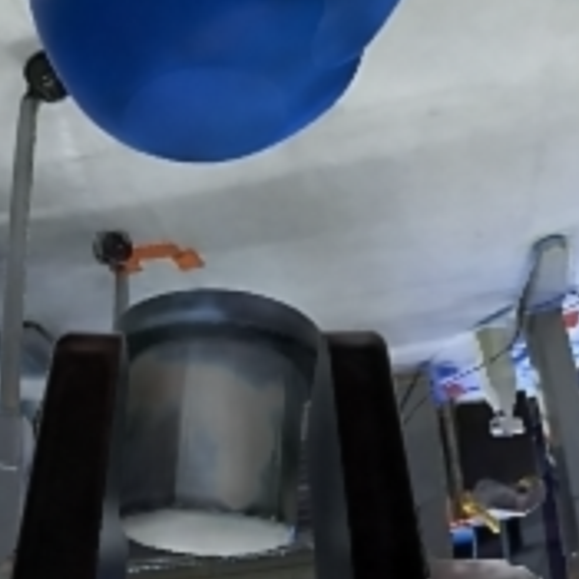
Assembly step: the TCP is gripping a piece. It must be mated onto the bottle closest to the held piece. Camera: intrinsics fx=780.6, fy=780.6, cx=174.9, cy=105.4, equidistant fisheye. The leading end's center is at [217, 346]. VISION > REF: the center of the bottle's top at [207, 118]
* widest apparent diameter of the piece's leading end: 217 px
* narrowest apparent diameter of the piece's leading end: 107 px
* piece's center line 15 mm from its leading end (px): [209, 460]
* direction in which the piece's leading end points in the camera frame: [0.09, -0.68, 0.73]
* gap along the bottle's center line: 33.1 mm
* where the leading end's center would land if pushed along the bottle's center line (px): [208, 125]
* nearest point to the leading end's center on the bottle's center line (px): [216, 341]
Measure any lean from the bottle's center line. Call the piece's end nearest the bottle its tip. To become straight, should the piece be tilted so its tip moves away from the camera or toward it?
It should be tilted so its tip moves toward the camera.
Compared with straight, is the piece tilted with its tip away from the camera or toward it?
It's tilted with its tip away from the camera.
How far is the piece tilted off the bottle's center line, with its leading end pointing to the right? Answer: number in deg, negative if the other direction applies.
+5.1
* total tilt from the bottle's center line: 11.1°
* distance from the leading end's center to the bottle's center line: 1.6 mm
